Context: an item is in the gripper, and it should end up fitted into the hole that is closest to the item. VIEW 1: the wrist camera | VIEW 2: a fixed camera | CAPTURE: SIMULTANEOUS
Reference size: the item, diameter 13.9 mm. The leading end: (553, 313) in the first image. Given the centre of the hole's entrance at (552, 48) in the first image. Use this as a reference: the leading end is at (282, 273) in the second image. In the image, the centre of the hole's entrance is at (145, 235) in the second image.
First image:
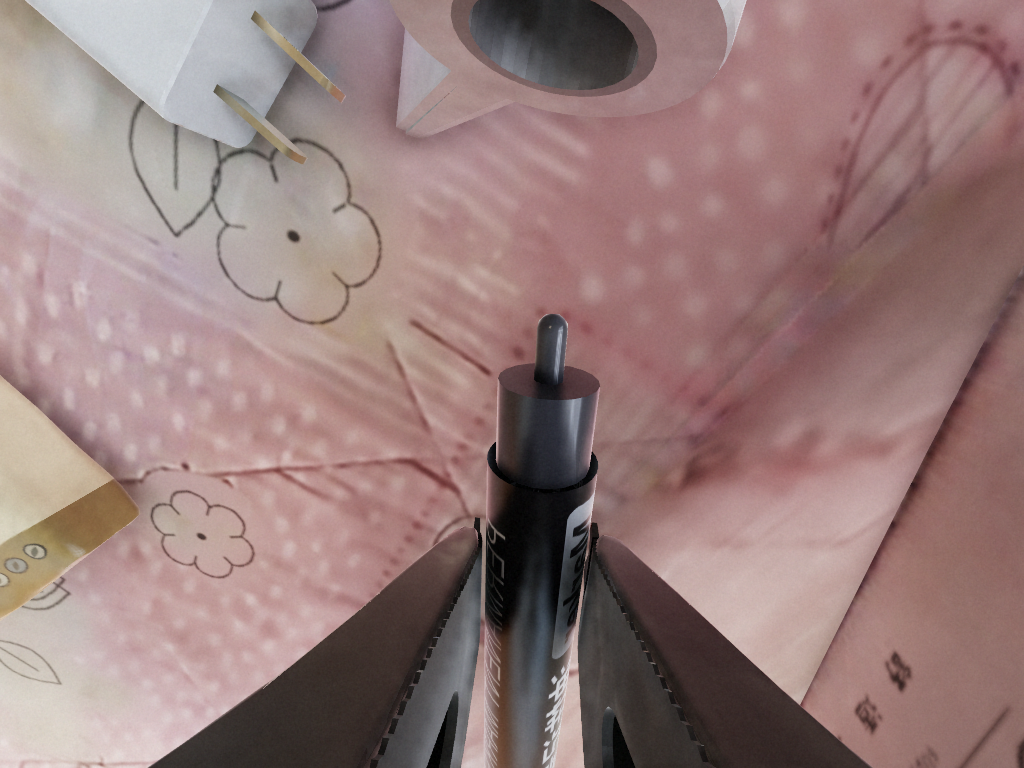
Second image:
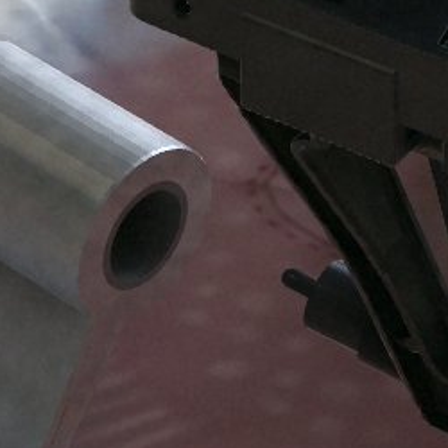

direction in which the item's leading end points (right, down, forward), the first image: [0.04, -0.93, -0.37]
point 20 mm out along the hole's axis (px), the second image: (239, 292)
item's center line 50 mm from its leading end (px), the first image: (529, 630)
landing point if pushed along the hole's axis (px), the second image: (170, 206)
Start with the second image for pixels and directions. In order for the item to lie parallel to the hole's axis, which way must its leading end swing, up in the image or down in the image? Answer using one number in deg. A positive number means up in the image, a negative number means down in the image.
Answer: +4
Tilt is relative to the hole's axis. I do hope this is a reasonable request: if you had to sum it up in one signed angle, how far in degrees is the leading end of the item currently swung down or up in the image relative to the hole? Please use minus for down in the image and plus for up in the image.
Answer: -4°
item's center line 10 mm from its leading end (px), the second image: (337, 300)
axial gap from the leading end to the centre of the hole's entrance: 24 mm
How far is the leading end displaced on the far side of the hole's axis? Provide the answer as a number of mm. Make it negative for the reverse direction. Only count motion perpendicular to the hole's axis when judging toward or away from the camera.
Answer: +2
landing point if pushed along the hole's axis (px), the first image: (617, 46)
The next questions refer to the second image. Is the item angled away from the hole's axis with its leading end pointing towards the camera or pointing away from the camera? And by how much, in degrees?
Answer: towards, 9°
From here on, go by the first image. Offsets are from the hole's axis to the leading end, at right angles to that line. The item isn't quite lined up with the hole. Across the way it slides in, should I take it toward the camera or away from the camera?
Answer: away
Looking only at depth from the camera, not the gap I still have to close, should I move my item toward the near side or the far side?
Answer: Toward the far side.
